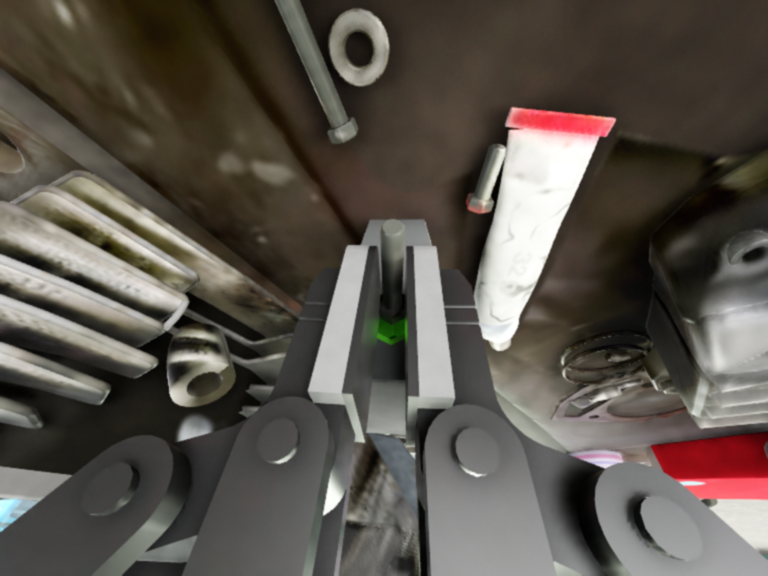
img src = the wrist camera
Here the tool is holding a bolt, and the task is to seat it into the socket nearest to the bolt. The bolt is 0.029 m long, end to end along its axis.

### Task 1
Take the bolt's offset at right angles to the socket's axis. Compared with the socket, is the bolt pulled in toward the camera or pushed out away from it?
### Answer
Pushed out
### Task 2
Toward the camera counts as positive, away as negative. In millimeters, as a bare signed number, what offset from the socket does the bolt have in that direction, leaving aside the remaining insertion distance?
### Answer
-2
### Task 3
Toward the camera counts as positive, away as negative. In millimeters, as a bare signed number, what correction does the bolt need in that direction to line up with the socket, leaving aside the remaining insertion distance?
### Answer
2
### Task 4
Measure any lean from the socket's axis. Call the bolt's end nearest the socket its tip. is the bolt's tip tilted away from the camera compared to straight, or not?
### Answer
yes
